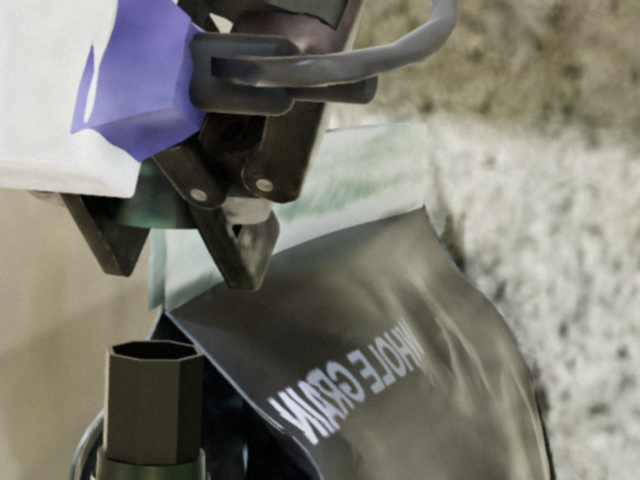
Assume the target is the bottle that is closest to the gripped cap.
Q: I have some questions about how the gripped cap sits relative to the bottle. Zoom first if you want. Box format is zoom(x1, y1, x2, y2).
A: zoom(0, 110, 290, 400)
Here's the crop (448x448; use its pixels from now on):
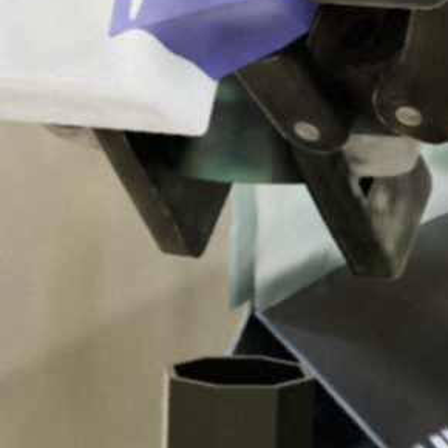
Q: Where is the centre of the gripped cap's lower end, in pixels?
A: [263, 169]
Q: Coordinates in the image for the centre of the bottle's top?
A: [239, 371]
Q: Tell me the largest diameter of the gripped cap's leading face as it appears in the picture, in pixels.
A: 192
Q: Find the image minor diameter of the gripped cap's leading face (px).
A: 30
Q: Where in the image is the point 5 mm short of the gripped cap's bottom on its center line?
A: [264, 138]
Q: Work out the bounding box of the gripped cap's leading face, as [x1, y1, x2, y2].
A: [166, 154, 358, 184]
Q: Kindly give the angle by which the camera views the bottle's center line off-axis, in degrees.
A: 77
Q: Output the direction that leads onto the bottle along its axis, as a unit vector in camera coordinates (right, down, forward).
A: [-0.05, 0.99, 0.16]
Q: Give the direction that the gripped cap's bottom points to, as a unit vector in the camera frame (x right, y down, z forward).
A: [-0.04, 0.99, 0.16]
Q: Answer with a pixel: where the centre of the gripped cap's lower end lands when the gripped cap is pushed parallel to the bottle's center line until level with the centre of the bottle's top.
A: [255, 380]
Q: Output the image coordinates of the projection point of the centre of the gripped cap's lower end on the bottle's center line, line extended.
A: [246, 162]
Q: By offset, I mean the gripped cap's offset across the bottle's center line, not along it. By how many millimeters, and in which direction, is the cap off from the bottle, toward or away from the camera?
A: 6 mm toward the camera
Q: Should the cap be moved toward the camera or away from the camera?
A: away from the camera
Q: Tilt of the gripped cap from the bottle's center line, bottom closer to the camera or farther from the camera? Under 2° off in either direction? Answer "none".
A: none
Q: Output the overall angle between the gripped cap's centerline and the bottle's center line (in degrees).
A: 1
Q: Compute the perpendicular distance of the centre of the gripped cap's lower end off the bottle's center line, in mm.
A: 7
